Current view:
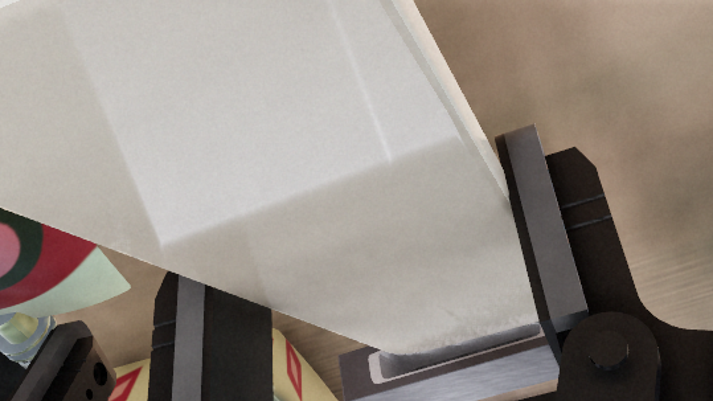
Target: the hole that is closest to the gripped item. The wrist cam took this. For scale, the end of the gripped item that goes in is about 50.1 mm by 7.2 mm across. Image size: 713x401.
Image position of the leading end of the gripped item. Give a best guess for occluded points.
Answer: (482, 324)
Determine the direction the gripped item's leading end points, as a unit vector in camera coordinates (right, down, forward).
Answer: [0.29, 0.22, 0.93]
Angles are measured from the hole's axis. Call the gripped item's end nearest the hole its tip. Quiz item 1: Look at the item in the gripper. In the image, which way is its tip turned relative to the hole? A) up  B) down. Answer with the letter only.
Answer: A
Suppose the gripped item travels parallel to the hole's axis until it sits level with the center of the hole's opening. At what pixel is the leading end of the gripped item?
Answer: (501, 338)
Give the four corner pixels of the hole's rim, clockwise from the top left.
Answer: (378, 353), (535, 305), (542, 334), (382, 380)
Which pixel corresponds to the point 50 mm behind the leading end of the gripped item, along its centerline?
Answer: (441, 294)
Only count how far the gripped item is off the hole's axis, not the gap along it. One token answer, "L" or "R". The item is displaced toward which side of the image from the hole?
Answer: R
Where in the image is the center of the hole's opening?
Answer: (456, 344)
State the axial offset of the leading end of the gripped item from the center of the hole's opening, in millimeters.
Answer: 16 mm
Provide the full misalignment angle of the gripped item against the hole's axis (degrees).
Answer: 12°
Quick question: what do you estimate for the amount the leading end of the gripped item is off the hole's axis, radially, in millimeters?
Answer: 14 mm
